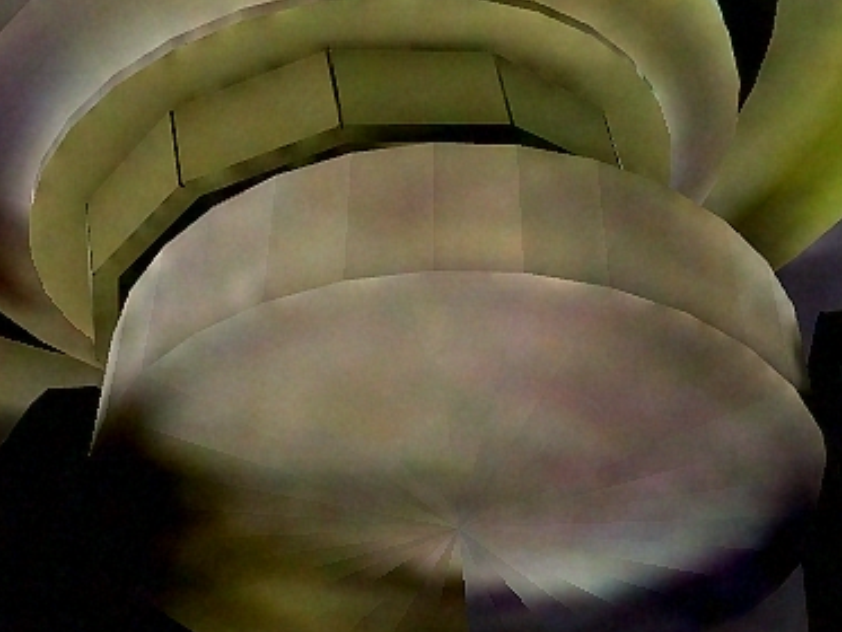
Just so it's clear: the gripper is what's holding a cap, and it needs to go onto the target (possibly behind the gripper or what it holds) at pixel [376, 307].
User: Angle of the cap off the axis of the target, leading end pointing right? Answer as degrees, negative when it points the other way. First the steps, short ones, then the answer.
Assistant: Leading end at (457, 409)
10 mm back along its center line: (458, 553)
If it were straight, that would be at (491, 566)
The difference has a component of 29.9 px left
At about 18.21 px/mm, that's 29.9 / 18.21 = 1.6 mm
Its rear end leans asin(1.6 / 10) = 9° that way, so its leading end points right
Final answer: +9

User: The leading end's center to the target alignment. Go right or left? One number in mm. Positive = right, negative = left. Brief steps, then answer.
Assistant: Leading end at (457, 409), target at (376, 307)
Gap along the axis ≈ 7.9 mm
Pushed straight on, it lands at (433, 297)
Its miss has a component of 57.1 px right
Scale that way ≈ 16.31 px/mm
Offset = 57.1 / 16.31 = 3.5 mm
Final answer: -3.5

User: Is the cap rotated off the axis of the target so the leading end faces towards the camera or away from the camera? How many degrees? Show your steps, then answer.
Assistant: If it were straight, the cap would be seen about 63° from end-on
It's seen about 51° from end-on
Its rear end leans 63 - 51 = 12° towards the camera, so its leading end points away from the camera
Final answer: Away, 12°
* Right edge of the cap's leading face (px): (803, 383)
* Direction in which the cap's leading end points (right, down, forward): [-0.01, -0.80, 0.61]
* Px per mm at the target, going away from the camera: 8.7
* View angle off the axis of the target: 58°
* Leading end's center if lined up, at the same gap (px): (398, 420)
